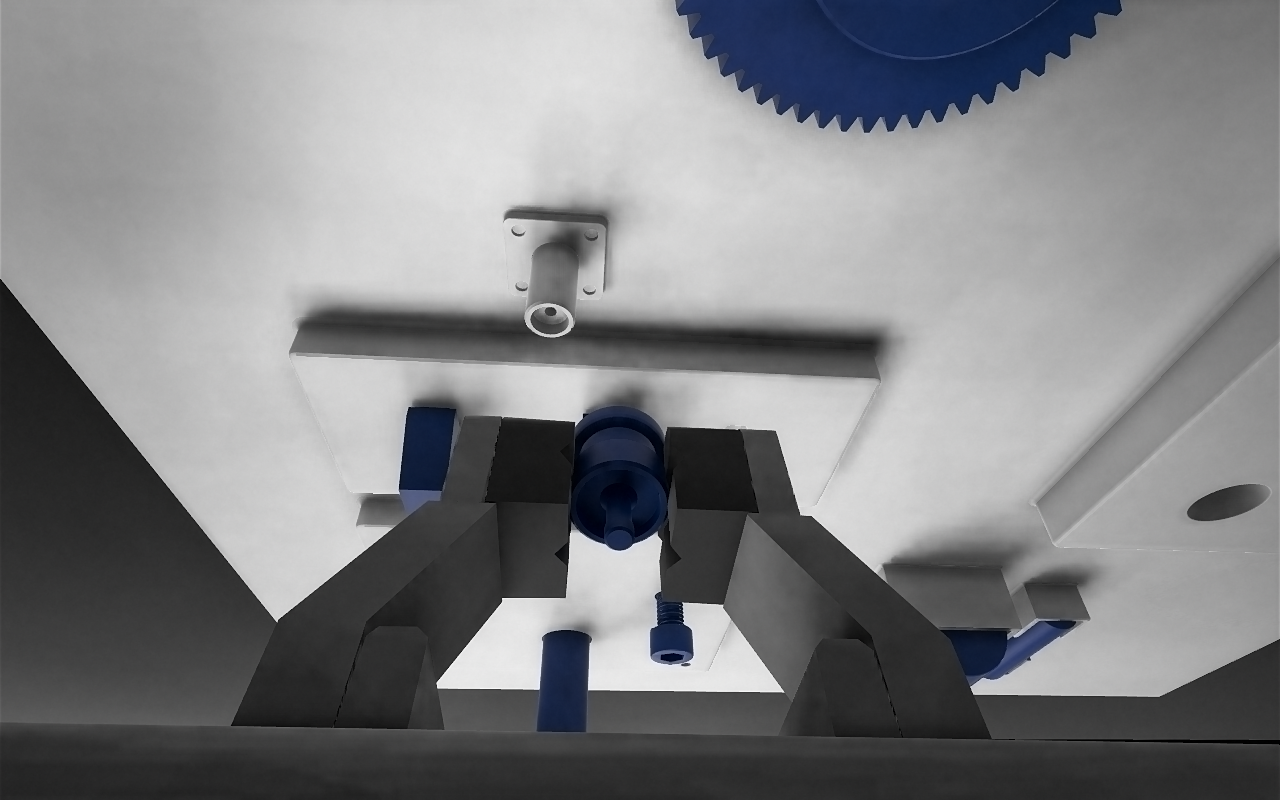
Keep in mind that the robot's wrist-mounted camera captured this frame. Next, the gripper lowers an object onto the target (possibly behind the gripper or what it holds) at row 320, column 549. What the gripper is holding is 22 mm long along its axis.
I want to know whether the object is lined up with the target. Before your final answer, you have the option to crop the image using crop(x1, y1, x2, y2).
crop(420, 200, 820, 600)
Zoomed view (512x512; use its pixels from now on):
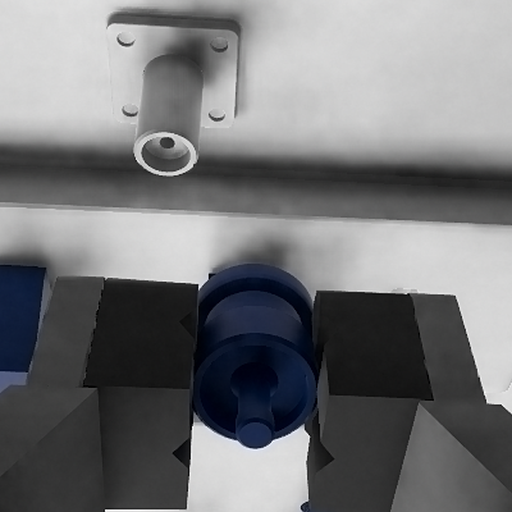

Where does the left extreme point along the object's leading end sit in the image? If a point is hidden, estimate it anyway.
[189, 314]

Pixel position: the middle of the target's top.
[166, 154]

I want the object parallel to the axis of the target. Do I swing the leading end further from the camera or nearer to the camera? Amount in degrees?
24° nearer

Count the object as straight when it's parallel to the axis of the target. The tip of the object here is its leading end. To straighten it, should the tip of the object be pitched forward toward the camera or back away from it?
The tip should be pitched forward toward the camera.

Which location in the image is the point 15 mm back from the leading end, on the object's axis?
[254, 391]

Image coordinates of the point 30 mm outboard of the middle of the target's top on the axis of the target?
[146, 351]

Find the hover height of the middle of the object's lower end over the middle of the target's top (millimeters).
22

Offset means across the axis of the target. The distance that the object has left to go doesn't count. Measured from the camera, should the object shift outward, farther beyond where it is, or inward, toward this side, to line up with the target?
Inward

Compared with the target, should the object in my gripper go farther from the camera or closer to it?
It should go closer to the camera.

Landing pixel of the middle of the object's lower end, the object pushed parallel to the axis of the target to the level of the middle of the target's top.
[254, 179]

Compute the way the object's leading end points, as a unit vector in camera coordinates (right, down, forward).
[-0.04, -0.44, 0.90]

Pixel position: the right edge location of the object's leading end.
[315, 320]

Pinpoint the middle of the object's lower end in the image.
[252, 317]
